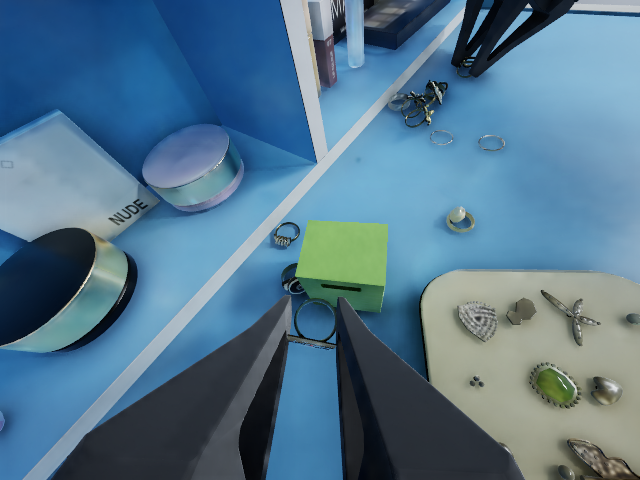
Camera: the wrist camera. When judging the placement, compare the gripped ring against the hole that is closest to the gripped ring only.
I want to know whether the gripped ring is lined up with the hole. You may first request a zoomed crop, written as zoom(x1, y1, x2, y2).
zoom(270, 260, 400, 390)
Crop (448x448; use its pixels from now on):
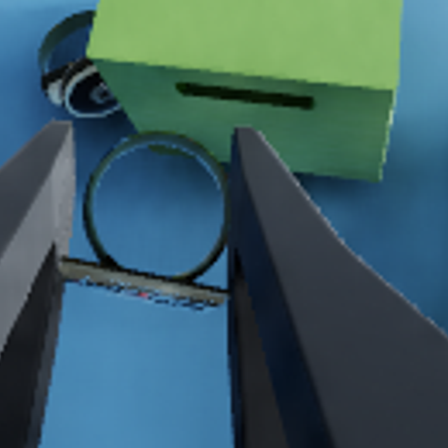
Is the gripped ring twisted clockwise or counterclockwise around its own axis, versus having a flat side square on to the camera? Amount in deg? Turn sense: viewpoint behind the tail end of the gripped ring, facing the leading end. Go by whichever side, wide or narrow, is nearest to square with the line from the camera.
Clockwise, 1.1°
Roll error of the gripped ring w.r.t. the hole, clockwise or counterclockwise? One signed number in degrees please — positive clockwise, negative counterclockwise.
13.6
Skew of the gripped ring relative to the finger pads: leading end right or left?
Right
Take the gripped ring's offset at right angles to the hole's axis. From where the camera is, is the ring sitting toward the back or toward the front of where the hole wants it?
front
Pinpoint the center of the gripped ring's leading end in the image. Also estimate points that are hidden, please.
(172, 133)
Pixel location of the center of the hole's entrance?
(244, 95)
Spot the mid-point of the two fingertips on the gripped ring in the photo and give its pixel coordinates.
(152, 161)
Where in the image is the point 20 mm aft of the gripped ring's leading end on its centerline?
(143, 290)
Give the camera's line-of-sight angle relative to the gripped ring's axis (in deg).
74.8°
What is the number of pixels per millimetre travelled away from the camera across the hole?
2.2
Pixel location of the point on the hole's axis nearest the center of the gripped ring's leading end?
(236, 157)
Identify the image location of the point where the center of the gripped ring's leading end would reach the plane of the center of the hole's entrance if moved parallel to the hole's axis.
(183, 70)
